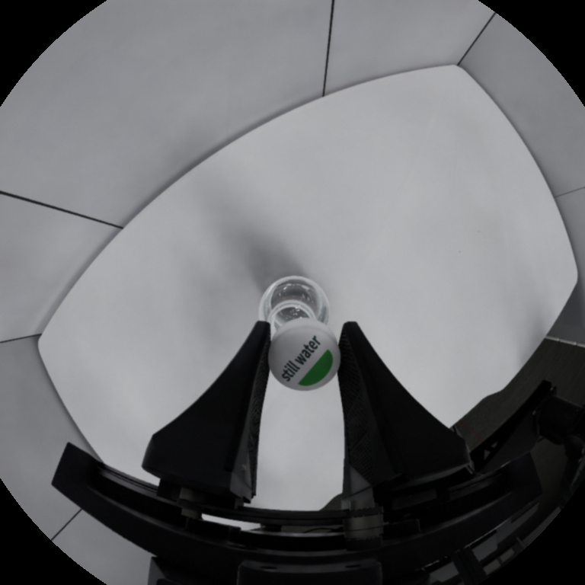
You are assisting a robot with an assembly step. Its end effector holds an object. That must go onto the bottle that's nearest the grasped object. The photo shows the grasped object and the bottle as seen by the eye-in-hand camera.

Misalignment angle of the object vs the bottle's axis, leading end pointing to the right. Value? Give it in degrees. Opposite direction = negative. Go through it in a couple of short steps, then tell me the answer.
Leading end at (304, 350)
10 mm back along its center line: (304, 359)
If it were straight, that would be at (304, 356)
The difference has a component of 0.3 px to the left
At about 2.37 px/mm, that's 0.3 / 2.37 = 0.1 mm
Its back end leans asin(0.1 / 10) = 1° that way, so its leading end points to the right
Final answer: 1
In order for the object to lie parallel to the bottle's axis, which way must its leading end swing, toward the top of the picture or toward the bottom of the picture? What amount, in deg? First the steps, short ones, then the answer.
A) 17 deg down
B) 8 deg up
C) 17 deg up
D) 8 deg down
Leading end at (304, 350)
10 mm back along its center line: (304, 359)
If it were straight, that would be at (304, 356)
The difference has a component of 3.1 px toward the bottom of the picture
At about 2.23 px/mm, that's 3.1 / 2.23 = 1.4 mm
Its back end leans asin(1.4 / 10) = 8° that way, so its leading end points toward the top of the picture
Final answer: D
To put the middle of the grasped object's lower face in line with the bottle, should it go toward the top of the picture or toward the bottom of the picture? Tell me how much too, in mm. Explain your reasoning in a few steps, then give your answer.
Leading end at (304, 350), bottle at (291, 328)
Gap along the axis ≈ 14.1 mm
Pushed straight on, it lands at (303, 342)
Its miss has a component of 14.6 px toward the bottom of the picture
Scale that way ≈ 1.88 px/mm
Offset = 14.6 / 1.88 = 7.8 mm
Final answer: 7.8 mm up
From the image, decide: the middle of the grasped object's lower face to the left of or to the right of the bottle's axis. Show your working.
Leading end at (304, 350), bottle at (291, 328)
Gap along the axis ≈ 14.1 mm
Pushed straight on, it lands at (303, 342)
Its miss has a component of 12.2 px to the right
Scale that way ≈ 1.93 px/mm
Offset = 12.2 / 1.93 = 6.3 mm
Final answer: Right
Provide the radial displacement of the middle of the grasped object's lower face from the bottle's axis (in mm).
10.0
